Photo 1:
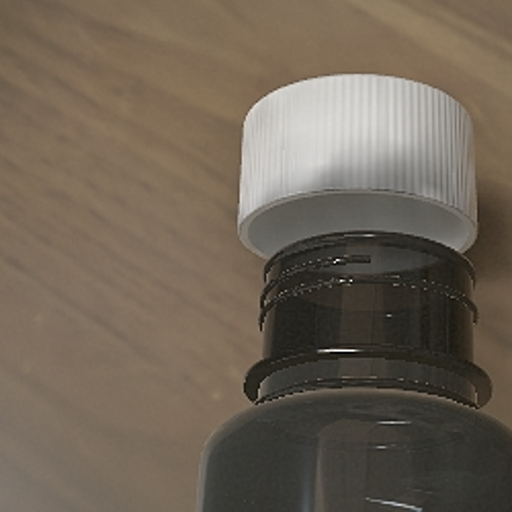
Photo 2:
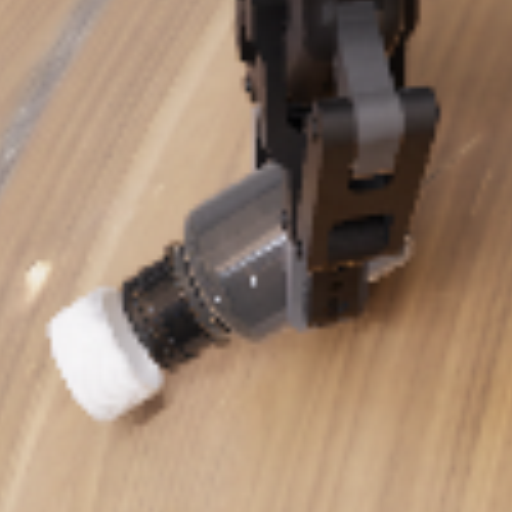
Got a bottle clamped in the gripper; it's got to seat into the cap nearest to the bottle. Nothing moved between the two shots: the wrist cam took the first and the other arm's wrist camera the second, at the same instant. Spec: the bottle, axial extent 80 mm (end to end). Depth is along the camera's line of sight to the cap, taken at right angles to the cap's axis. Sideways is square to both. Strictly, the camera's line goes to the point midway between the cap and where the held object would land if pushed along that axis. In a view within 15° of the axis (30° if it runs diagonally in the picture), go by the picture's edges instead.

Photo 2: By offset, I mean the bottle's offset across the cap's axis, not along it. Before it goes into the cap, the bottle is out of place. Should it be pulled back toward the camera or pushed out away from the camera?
Pulled back

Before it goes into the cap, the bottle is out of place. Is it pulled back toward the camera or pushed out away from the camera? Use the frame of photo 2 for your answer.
Pushed out

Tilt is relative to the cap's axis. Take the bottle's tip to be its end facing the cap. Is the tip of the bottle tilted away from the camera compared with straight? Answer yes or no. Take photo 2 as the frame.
yes

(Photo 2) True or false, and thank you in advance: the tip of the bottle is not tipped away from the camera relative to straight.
False

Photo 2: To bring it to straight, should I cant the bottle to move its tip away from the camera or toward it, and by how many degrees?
Tip toward the camera, 3°

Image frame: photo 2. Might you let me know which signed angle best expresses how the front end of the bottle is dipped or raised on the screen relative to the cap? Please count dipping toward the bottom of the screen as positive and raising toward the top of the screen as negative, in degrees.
+2°

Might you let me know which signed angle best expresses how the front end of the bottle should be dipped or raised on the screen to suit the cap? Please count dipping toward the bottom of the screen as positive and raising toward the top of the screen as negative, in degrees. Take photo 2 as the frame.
-2°

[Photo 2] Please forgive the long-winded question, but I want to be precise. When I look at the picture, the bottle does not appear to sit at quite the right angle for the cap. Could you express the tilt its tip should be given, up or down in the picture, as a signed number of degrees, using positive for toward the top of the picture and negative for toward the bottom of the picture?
+2°
